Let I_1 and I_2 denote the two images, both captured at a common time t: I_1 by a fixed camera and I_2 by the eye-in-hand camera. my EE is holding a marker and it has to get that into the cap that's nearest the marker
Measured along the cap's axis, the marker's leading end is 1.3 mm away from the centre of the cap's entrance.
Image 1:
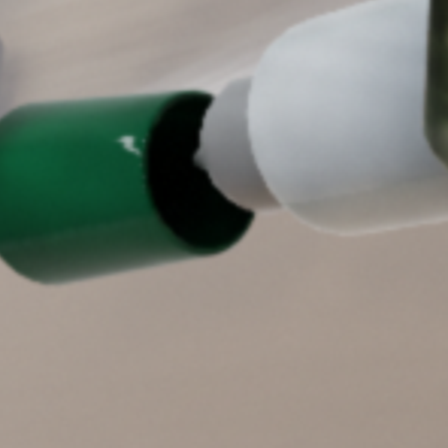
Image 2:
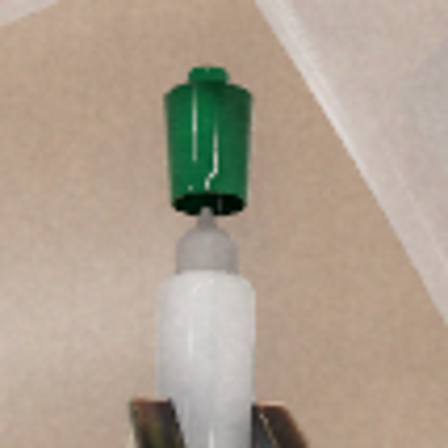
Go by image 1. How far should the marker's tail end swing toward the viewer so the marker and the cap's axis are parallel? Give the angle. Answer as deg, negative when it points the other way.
-3
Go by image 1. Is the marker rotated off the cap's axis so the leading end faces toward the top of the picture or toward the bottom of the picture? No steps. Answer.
down
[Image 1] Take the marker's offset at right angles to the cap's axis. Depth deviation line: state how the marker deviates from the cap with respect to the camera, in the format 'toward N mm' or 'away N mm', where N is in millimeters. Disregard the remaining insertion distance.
toward 1.9 mm
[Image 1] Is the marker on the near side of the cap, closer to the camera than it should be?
Yes
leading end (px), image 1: (197, 159)
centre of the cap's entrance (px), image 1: (204, 172)
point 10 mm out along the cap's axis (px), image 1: (286, 161)
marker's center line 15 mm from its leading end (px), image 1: (318, 131)
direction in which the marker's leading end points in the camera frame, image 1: [-0.75, 0.10, 0.65]
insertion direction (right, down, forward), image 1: [-0.79, 0.05, 0.61]
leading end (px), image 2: (206, 207)
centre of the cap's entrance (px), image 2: (208, 204)
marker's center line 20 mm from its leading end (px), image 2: (206, 311)
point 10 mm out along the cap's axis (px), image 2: (208, 256)
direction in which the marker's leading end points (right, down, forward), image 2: [0.06, -0.97, 0.25]
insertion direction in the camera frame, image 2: [0.05, -0.98, 0.18]
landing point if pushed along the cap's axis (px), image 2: (206, 200)
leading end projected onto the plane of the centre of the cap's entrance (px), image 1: (187, 161)
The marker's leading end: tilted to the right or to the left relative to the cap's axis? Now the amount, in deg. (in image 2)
0°
